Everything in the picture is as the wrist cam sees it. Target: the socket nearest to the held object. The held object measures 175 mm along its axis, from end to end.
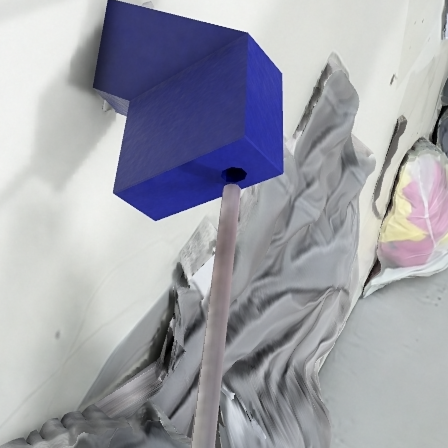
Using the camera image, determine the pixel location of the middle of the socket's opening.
(233, 175)
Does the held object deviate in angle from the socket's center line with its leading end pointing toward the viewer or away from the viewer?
away
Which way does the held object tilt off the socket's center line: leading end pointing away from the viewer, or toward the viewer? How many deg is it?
away, 5°
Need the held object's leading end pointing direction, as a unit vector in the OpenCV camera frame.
[0.16, -0.81, 0.56]
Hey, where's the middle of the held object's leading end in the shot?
(231, 189)
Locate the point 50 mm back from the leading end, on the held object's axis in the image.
(207, 376)
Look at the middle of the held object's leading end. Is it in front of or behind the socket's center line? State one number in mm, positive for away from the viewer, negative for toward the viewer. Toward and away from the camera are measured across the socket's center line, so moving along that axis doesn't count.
+2.2
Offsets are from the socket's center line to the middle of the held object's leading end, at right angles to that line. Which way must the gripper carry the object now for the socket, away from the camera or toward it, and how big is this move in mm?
Toward the camera, 2.2 mm.
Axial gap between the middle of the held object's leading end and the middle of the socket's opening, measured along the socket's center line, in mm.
3.0 mm
